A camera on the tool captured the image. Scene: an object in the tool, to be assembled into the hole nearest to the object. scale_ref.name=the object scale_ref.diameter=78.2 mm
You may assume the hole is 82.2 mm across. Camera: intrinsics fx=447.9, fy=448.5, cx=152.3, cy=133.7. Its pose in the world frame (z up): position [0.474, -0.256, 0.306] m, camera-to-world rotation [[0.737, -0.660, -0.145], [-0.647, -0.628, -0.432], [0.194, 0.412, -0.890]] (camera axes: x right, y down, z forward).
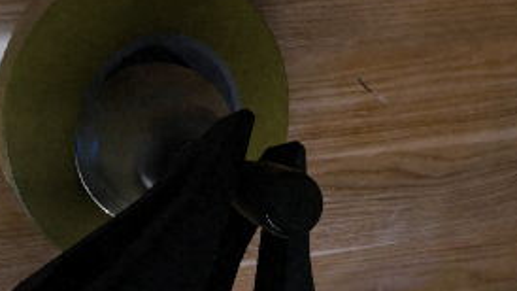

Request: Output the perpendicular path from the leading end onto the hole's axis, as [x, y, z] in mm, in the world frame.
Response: [11.8, -2.8, -4.3]
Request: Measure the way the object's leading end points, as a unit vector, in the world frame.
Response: [-0.24, -0.24, -0.94]
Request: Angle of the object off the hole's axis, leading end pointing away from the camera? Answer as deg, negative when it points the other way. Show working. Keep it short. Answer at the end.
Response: If it were straight, the object would be seen about 29° from end-on
It's seen about 14° from end-on
Its tail end leans 29 - 14 = 15° toward the camera, so its leading end points away from the camera
Answer: 15
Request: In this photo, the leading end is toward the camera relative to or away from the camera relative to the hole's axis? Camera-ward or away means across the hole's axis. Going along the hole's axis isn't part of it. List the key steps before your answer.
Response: Leading end at (157, 145), hole at (167, 125)
Gap along the axis ≈ 10.2 mm
Pushed straight in, it lands at (148, 141)
Its miss has a component of 12.9 px toward the camera
Scale that way ≈ 1.77 px/mm
Offset = 12.9 / 1.77 = 7.3 mm
Answer: Toward
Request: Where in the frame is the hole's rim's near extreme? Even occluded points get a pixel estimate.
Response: (94, 98)
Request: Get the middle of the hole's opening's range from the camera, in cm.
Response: 22.5 cm
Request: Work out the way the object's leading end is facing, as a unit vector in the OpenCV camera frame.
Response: [-0.20, -0.07, 0.98]
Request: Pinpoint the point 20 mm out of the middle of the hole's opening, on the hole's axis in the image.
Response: (187, 132)
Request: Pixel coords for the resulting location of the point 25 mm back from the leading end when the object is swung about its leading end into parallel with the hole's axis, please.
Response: (183, 156)
